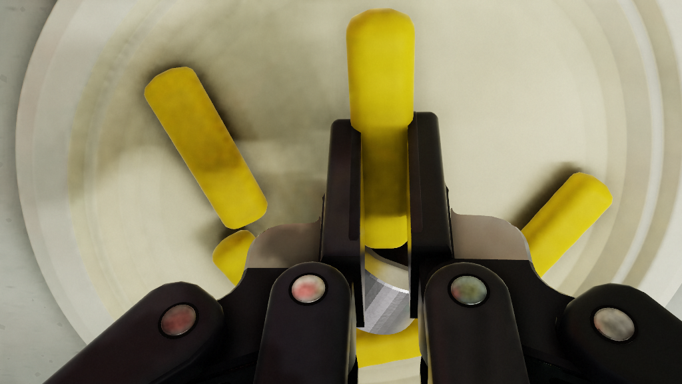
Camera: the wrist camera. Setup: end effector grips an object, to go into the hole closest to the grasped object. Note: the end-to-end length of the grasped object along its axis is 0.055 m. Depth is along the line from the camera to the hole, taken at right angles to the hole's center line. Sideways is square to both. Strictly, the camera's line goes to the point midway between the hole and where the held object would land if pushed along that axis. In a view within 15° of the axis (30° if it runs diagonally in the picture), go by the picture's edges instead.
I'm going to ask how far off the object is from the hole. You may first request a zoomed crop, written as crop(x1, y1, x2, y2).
crop(280, 60, 570, 350)
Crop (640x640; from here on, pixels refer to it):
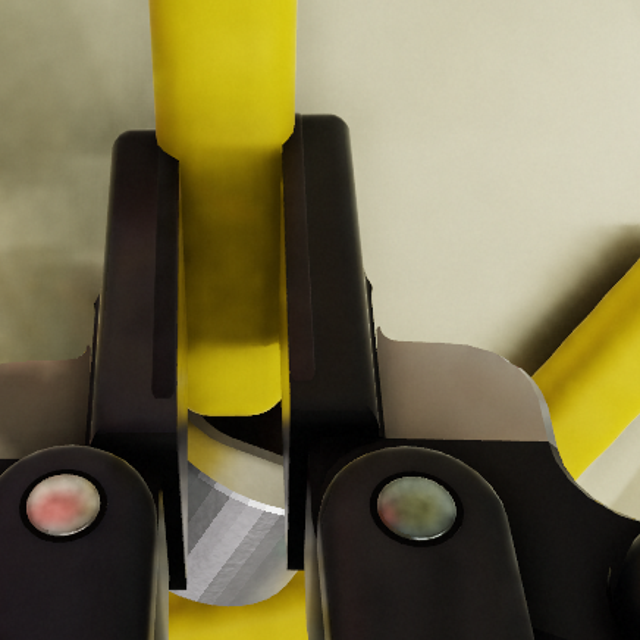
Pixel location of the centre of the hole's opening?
(254, 405)
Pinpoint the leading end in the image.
(229, 399)
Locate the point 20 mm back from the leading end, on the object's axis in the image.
(227, 247)
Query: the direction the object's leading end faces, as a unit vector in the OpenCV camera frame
[0.06, 0.80, 0.60]
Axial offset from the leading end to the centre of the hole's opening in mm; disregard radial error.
1.7 mm
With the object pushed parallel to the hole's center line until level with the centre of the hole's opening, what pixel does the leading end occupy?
(222, 410)
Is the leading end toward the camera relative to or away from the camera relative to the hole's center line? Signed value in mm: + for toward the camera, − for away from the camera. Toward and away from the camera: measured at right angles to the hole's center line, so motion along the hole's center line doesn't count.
4.2
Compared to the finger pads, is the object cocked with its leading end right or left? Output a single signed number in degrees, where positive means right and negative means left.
0
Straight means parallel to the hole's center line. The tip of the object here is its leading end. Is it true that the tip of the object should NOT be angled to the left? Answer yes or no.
no
